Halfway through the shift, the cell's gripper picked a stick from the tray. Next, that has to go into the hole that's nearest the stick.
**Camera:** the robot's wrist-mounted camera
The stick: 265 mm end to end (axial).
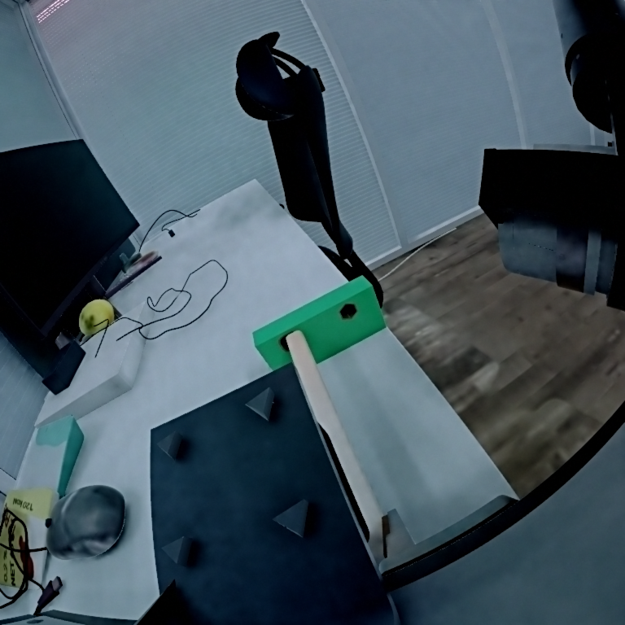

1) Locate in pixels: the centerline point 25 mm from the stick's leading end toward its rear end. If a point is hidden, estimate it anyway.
[303, 359]
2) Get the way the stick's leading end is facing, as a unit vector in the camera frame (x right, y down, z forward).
[-0.26, -0.50, 0.83]
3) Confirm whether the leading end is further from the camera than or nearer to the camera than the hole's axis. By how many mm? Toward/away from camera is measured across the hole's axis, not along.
2.8 mm nearer
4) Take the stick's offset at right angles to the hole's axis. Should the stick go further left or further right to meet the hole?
left
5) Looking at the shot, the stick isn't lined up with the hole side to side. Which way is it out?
Right
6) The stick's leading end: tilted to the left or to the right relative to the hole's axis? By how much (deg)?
0.2° right
